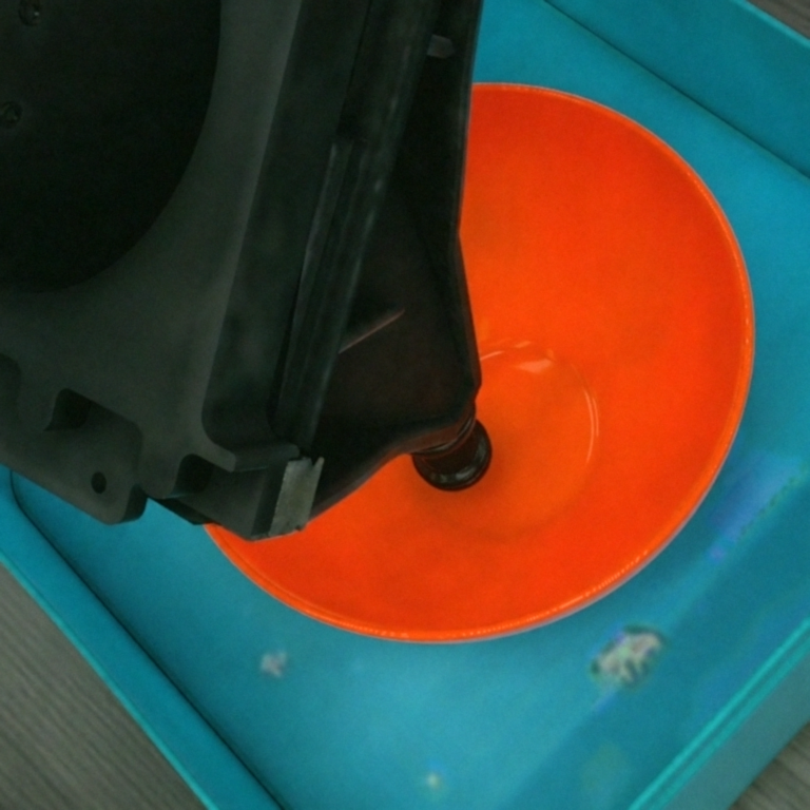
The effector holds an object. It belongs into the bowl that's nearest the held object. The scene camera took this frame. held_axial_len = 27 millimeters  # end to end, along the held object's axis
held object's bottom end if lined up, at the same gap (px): (442, 338)
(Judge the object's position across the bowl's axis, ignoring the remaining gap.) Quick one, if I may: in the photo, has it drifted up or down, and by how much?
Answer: Down, 15.5 mm
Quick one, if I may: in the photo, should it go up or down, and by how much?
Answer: Up, 15.5 mm
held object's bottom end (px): (431, 417)
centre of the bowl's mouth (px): (443, 341)
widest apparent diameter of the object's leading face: 95 px
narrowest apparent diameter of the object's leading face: 83 px
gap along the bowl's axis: 1.0 mm
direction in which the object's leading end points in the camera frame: [0.24, 0.43, 0.87]
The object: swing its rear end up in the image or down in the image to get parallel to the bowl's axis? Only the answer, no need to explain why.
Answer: down
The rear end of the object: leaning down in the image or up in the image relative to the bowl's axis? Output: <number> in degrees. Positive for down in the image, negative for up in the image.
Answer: -4
